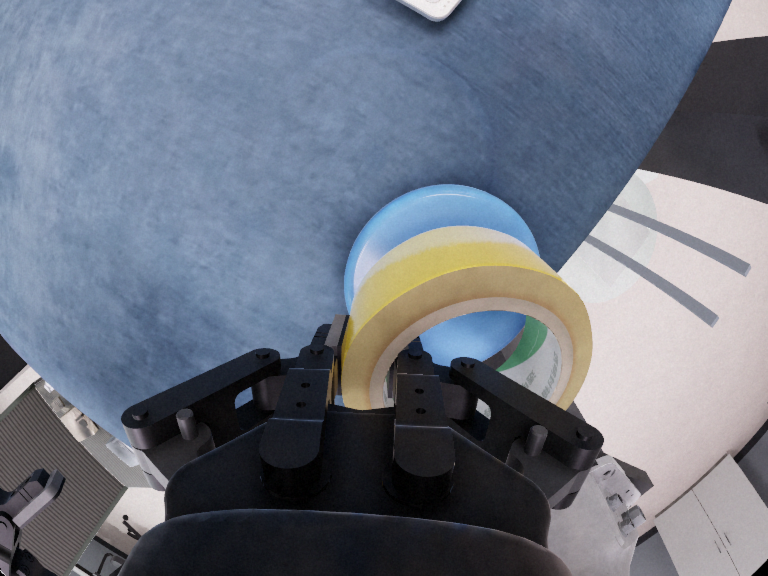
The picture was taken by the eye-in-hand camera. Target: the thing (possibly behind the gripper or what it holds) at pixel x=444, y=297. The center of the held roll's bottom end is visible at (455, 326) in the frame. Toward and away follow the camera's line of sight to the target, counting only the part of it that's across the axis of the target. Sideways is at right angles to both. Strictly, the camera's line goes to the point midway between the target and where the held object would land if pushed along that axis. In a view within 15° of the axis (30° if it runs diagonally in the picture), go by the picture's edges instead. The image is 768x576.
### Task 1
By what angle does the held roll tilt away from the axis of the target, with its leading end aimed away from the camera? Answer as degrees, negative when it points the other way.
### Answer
-3

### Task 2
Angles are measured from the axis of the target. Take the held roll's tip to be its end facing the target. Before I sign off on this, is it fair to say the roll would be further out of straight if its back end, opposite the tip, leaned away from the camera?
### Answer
Yes

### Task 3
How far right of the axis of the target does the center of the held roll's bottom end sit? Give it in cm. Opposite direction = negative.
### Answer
0.0

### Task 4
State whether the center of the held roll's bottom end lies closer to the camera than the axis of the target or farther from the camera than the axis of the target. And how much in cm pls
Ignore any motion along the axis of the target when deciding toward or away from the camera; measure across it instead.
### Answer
farther, 1.5 cm

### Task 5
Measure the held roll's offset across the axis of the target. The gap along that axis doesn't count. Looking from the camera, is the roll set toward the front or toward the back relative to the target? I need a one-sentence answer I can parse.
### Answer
It is set toward the back.
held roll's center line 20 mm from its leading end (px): (463, 349)
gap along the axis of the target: 0.6 cm
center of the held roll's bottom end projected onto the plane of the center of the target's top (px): (453, 320)
